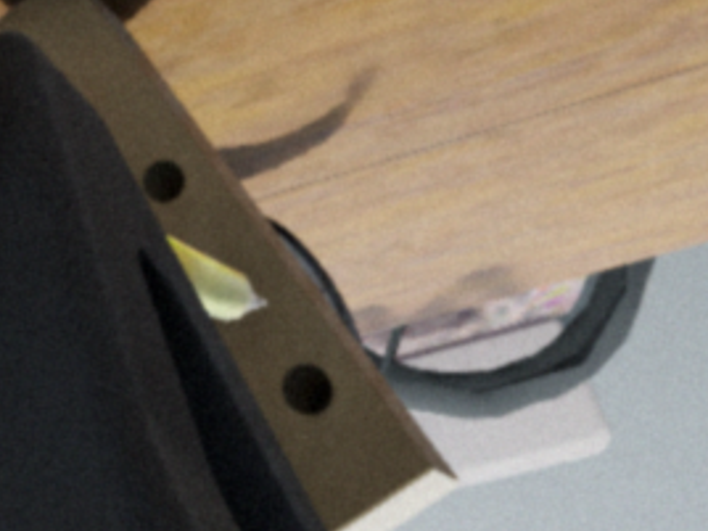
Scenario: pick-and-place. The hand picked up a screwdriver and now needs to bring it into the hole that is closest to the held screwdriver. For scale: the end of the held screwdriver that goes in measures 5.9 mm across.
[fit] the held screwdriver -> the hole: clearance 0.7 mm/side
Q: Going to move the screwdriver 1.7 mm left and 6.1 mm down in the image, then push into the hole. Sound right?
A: Not yet. Swing the screwdriver's back end 5 degrees up in the image, pivoting on its leading end. Then make that move, and guide it straight in.

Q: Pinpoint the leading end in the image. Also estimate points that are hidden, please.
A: (256, 305)

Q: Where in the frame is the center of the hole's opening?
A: (307, 389)

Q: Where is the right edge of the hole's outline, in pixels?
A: (332, 387)

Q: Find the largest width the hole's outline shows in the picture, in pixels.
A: 53 px

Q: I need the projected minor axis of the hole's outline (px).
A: 48 px

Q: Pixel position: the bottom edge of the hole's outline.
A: (310, 414)

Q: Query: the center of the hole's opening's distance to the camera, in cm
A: 20.2 cm

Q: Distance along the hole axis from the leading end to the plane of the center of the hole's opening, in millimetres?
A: Hard to tell from nearly end-on: probably 28 to 50 mm. A side view would settle it.

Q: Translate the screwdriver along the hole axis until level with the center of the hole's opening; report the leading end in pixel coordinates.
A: (313, 345)
